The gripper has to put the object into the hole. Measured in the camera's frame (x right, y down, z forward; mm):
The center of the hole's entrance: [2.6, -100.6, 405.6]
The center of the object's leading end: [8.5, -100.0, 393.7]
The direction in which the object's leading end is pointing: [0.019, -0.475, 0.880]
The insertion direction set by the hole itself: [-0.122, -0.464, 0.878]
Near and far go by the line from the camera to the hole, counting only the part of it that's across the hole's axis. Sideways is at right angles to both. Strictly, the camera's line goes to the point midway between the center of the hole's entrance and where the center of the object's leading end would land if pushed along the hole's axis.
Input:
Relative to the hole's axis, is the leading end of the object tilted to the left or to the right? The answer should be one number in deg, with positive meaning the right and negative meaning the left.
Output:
7

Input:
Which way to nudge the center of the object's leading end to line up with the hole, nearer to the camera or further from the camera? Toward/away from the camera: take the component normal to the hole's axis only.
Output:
Further

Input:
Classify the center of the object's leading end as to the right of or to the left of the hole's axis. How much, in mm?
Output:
6.5 mm right
